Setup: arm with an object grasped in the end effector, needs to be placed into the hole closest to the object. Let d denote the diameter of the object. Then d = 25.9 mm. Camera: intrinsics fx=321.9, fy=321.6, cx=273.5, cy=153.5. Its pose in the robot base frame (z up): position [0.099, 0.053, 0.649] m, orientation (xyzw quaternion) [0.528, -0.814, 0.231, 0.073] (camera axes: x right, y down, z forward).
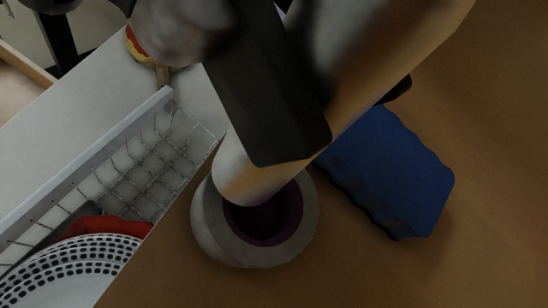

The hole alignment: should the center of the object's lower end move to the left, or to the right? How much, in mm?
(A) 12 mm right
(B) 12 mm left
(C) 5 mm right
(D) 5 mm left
A
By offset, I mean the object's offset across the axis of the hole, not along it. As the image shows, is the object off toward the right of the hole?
No
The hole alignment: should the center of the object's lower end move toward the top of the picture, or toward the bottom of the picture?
Down
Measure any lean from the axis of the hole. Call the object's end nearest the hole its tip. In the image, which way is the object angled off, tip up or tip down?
Tip down
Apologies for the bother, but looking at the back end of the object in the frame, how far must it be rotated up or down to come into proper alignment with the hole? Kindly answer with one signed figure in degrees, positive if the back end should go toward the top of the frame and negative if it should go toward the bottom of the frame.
-9°
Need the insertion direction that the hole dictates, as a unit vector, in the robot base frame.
[0.00, 0.00, -1.00]
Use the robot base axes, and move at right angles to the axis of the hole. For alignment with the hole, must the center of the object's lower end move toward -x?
Yes
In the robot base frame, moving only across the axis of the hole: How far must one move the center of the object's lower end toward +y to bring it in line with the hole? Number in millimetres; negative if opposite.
-7
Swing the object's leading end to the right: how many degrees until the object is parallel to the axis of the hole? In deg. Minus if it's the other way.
0
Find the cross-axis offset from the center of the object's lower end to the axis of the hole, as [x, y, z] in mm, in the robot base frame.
[-12.5, -6.7, 0.0]
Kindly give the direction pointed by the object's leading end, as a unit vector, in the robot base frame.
[-0.13, 0.07, -0.99]
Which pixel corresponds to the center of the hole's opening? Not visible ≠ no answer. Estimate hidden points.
(264,202)
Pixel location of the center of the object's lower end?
(244,174)
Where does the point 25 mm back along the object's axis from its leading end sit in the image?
(267,144)
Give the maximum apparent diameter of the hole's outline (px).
74
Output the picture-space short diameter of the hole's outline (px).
69
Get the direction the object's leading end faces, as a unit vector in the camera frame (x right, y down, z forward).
[-0.37, 0.44, 0.82]
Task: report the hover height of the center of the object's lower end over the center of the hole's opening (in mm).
10
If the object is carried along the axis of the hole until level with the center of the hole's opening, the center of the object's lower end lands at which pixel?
(237,180)
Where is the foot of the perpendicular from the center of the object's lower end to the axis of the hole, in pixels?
(273,198)
